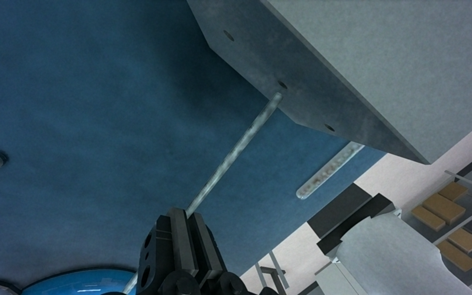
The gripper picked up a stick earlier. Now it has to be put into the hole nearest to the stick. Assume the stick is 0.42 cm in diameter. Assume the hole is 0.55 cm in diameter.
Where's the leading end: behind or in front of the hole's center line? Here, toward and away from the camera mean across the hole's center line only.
Behind
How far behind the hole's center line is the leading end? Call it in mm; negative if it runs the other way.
2.6
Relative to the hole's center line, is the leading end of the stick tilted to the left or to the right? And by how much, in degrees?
2° left
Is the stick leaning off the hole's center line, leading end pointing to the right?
No
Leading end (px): (280, 94)
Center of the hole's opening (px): (282, 84)
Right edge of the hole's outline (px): (287, 88)
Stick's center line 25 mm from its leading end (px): (245, 138)
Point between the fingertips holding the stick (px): (178, 232)
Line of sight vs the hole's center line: 76°
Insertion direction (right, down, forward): [0.63, -0.75, -0.21]
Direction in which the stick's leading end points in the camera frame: [0.60, -0.77, -0.21]
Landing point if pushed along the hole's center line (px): (285, 89)
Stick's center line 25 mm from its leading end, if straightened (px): (244, 137)
